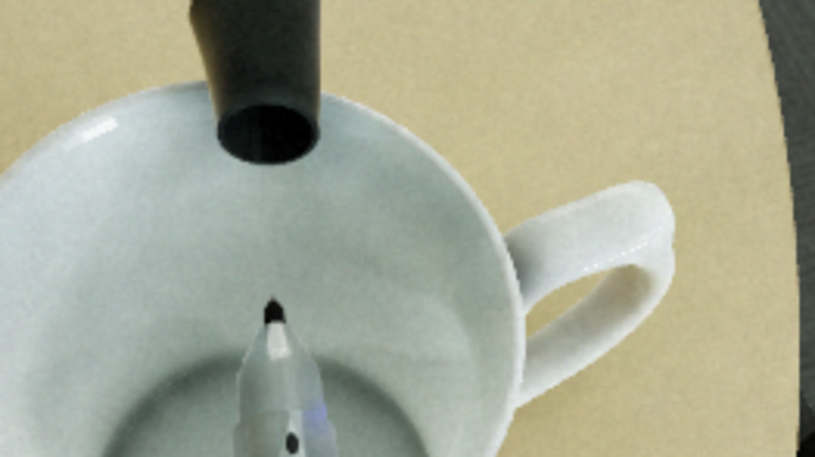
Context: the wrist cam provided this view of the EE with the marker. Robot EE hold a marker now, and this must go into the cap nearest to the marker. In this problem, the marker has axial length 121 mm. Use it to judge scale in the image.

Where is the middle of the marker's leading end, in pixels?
[272, 294]
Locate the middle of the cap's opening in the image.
[268, 134]
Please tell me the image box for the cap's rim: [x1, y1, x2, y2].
[223, 104, 313, 162]
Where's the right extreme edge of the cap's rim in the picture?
[313, 135]
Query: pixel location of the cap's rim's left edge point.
[223, 133]
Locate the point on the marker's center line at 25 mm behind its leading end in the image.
[283, 440]
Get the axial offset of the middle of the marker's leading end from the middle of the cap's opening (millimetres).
26.5 mm
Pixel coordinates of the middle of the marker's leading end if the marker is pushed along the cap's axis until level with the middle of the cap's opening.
[269, 145]
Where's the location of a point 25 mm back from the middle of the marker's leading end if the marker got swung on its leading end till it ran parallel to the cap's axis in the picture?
[275, 447]
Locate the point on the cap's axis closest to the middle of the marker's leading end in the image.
[271, 285]
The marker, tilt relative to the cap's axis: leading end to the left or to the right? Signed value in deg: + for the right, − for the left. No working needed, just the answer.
-3
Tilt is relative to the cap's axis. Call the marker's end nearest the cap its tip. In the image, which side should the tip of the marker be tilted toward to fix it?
Right
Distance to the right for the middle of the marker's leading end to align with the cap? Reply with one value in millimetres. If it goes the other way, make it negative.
-0.2
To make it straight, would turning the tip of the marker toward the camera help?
Yes
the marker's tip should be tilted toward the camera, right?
yes
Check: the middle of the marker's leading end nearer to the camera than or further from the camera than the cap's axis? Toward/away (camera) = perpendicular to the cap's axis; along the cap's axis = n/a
Further
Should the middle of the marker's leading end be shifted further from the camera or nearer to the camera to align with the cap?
Nearer
